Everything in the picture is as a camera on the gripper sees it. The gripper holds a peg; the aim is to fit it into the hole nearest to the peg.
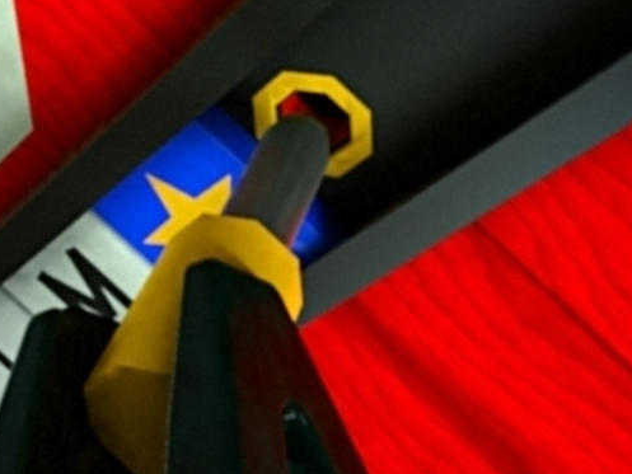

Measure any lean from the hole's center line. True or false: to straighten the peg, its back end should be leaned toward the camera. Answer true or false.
false
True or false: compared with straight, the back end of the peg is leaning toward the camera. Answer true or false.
true
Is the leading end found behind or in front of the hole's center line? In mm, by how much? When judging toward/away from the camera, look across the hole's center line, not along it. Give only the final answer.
In front, 7 mm
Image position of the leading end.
[303, 133]
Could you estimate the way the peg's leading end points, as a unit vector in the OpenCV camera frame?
[0.39, -0.44, 0.81]
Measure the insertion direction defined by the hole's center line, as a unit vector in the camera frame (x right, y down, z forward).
[0.40, -0.46, 0.79]
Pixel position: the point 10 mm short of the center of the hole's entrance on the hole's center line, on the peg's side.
[292, 163]
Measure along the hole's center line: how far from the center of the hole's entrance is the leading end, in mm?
11 mm
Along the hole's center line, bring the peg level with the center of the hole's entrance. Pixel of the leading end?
[324, 92]
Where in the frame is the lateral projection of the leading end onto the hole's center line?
[290, 167]
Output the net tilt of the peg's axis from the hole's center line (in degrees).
2°
